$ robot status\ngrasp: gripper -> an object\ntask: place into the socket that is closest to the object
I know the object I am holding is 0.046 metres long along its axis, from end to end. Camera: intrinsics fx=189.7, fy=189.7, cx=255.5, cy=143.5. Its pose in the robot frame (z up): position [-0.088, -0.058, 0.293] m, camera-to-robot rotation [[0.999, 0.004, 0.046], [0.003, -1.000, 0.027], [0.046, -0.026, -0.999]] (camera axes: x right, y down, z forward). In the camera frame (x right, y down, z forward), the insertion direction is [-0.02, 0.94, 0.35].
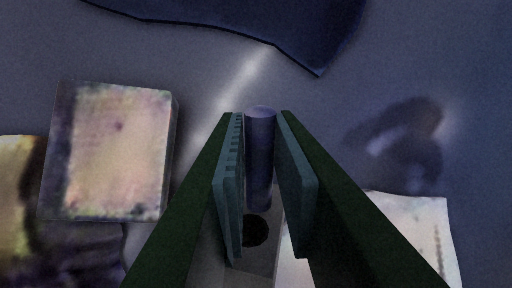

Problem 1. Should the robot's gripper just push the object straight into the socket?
No. Tilt the object's rear end 5° away from the viewer, pivoting on its leading end. Shift the object 4.5 mm to the left. Then push it straight in.
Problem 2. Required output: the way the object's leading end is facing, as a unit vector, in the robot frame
[0.03, -0.89, -0.45]
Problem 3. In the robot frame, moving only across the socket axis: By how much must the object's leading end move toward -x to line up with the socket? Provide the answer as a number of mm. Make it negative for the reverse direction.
4.6
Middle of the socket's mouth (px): [249, 228]
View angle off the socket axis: 45°
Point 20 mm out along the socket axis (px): [249, 195]
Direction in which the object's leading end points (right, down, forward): [0.00, 0.90, 0.43]
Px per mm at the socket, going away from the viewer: 1.5
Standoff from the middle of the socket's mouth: 14.3 mm
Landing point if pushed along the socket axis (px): [258, 228]
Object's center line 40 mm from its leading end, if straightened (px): [261, 122]
